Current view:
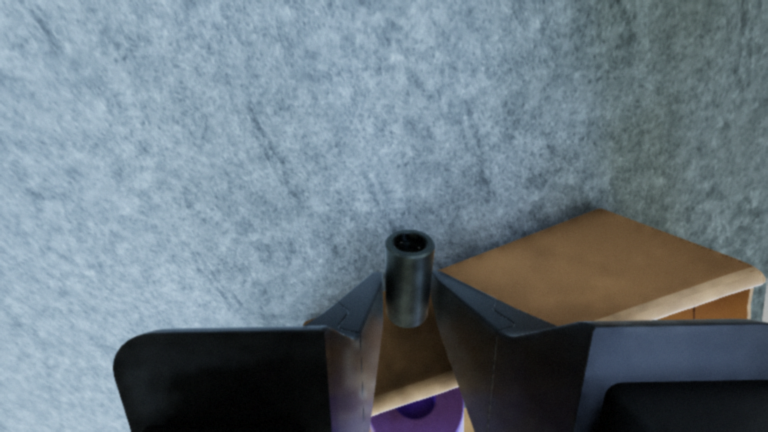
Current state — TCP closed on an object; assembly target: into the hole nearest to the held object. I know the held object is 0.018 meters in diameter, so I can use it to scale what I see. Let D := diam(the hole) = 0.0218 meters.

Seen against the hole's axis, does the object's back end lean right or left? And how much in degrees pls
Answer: right, 6 deg
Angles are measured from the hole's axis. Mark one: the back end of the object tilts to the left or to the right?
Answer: right
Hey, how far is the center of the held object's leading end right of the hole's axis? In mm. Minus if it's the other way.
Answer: 0.5
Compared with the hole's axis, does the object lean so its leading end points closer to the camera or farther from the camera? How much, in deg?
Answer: farther, 9 deg
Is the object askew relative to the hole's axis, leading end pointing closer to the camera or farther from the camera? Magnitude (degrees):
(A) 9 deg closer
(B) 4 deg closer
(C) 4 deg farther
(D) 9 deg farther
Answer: D
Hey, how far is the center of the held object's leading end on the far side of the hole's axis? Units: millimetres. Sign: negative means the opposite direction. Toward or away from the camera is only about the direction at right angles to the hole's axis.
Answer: -0.3
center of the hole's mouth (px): x=413, y=395
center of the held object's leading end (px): x=406, y=310
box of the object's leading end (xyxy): [385, 295, 427, 329]
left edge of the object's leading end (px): x=385, y=311
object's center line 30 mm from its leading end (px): x=409, y=255
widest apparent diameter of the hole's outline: 45 px
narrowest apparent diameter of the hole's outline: 43 px
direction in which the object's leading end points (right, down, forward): [0.01, 0.88, 0.48]
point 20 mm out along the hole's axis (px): x=410, y=366
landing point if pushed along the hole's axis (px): x=414, y=395
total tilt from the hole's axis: 10 deg
